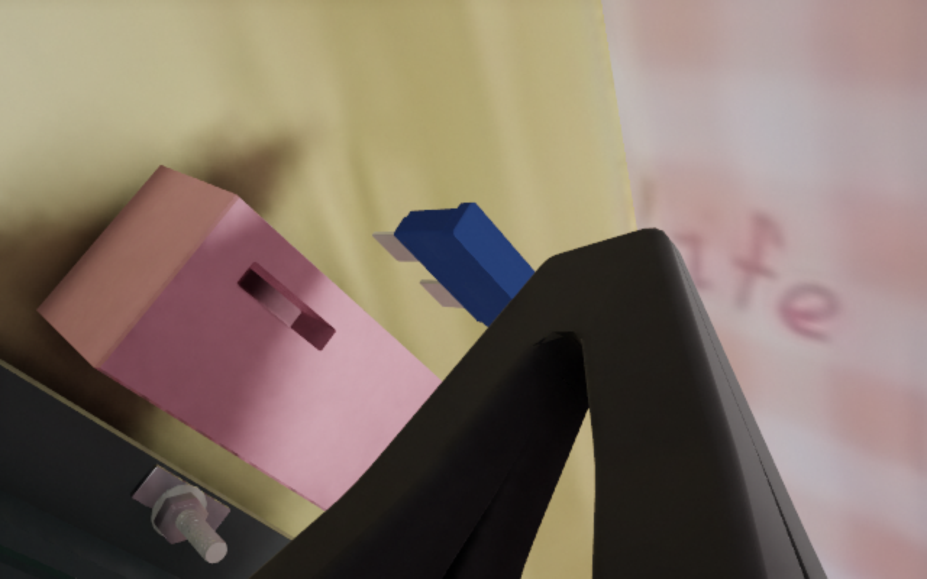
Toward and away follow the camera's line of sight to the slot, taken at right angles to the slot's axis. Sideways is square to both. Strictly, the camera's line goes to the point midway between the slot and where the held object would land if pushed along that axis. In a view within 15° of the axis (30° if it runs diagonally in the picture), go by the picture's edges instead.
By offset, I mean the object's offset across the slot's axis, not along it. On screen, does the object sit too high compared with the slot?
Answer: Yes
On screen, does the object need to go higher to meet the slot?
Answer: No
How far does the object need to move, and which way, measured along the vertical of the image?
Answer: 11.4 mm toward the bottom
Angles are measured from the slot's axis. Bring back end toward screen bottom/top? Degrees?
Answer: Toward screen bottom, 12°
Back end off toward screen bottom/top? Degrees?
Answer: Toward screen top, 12°
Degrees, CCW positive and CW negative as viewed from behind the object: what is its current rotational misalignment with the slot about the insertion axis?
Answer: -2°
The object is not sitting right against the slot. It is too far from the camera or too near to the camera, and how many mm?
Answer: Too near to the camera, by 4.9 mm.
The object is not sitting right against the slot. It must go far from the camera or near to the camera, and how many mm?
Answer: Far from the camera, by 4.9 mm.
